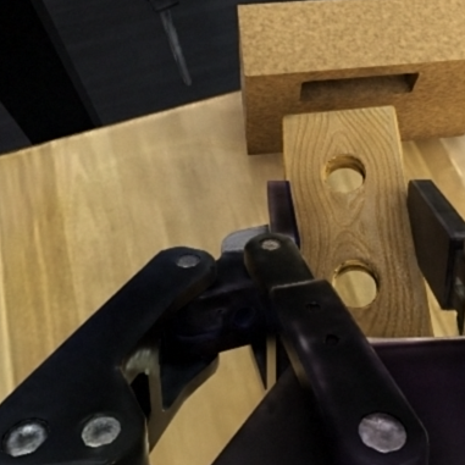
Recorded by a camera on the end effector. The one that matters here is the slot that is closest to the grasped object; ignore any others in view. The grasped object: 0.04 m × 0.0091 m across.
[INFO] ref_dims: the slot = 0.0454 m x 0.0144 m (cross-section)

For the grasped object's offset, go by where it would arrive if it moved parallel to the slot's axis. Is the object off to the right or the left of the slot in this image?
The left
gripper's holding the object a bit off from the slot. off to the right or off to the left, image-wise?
to the left
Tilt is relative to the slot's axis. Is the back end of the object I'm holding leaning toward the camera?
Yes.
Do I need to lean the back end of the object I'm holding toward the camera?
No.
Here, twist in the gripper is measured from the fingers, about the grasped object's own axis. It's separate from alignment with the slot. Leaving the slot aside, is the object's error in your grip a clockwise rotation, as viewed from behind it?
No
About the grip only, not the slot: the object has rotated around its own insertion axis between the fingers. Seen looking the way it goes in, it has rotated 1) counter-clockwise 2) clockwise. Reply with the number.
1
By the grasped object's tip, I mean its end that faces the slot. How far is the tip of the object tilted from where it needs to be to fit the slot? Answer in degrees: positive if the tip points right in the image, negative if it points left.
+4°
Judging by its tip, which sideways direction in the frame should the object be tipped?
Left
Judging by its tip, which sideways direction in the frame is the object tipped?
Right
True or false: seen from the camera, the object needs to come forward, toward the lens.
False
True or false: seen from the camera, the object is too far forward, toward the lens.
True
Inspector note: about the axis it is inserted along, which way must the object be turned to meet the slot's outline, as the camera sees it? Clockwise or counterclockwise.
clockwise
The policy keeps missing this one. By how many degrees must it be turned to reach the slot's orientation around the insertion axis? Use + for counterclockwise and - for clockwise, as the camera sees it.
-9°
